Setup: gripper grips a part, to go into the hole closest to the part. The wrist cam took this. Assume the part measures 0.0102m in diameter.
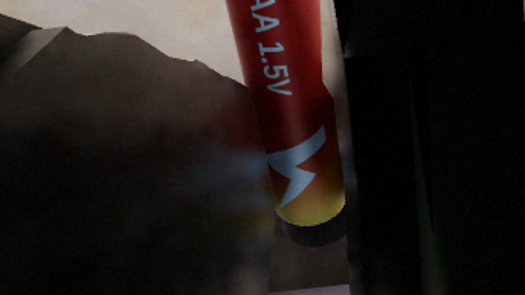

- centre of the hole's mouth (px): (319, 213)
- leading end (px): (310, 200)
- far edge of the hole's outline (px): (307, 185)
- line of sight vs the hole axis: 38°

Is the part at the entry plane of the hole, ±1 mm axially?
no
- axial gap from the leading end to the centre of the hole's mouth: 5.7 mm
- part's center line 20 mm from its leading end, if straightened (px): (268, 99)
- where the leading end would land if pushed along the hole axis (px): (319, 223)

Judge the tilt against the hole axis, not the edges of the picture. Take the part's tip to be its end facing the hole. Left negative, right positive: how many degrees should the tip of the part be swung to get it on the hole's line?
8°

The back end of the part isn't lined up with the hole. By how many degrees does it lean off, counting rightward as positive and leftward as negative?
+8°

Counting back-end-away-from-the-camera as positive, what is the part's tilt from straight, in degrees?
2 degrees

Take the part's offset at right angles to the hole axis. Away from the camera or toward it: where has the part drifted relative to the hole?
Toward it

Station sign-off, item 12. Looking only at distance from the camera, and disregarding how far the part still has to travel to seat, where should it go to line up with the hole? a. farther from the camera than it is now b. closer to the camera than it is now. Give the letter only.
a
